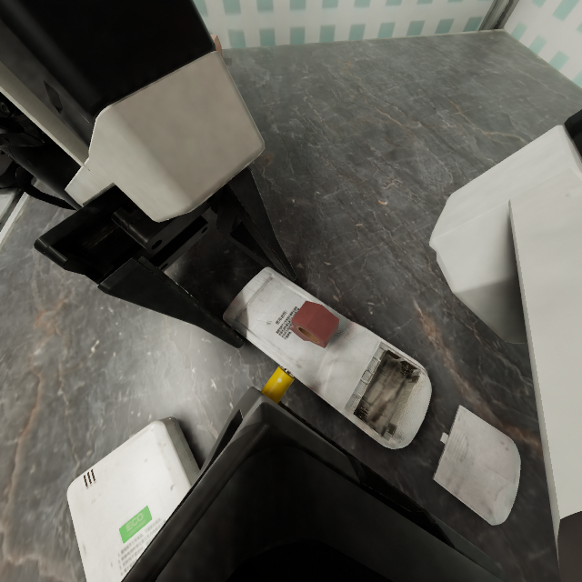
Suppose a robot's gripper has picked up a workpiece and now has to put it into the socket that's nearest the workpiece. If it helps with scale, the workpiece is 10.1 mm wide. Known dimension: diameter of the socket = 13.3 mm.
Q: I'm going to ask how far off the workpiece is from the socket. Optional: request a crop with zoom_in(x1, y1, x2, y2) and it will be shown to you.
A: zoom_in(250, 310, 360, 420)
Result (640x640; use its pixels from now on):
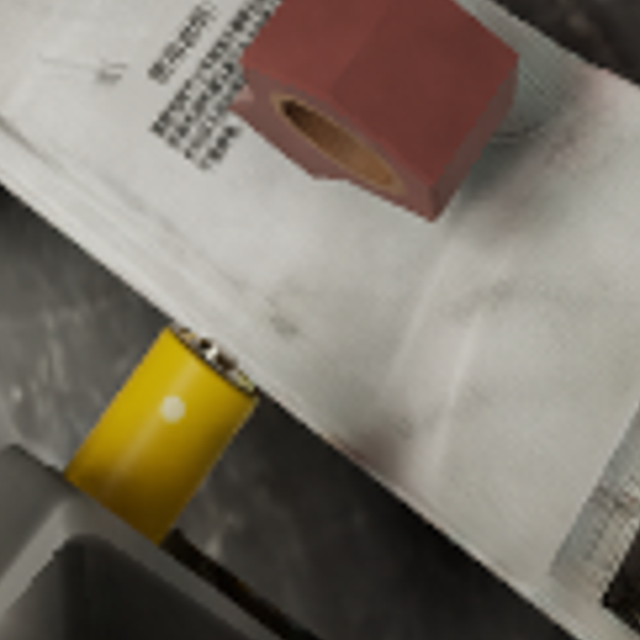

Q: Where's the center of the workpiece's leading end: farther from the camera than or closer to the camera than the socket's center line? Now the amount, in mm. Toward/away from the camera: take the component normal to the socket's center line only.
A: Unclear from this view: probably between 8 mm closer and 3 mm farther. I'd look again from closer, or from another side.

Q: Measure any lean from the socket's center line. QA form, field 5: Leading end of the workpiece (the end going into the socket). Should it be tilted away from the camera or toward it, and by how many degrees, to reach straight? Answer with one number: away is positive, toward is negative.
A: 8.7°

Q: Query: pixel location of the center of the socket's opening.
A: [336, 144]

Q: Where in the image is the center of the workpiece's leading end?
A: [223, 347]

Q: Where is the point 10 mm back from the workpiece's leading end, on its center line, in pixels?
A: [153, 446]

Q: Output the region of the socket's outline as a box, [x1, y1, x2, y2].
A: [280, 101, 394, 186]

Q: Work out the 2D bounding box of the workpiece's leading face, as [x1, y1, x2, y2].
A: [177, 311, 269, 385]

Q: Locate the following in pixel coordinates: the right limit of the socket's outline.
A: [393, 185]

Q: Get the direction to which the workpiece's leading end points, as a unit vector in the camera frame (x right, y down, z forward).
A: [0.60, -0.78, 0.17]

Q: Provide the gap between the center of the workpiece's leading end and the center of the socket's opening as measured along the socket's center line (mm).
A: 21

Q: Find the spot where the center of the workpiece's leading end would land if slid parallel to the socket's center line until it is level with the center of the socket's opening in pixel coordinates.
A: [359, 149]

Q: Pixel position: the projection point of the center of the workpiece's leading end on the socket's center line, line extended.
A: [204, 334]

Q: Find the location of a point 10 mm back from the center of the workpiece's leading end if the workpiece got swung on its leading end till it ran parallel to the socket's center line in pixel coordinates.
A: [153, 449]
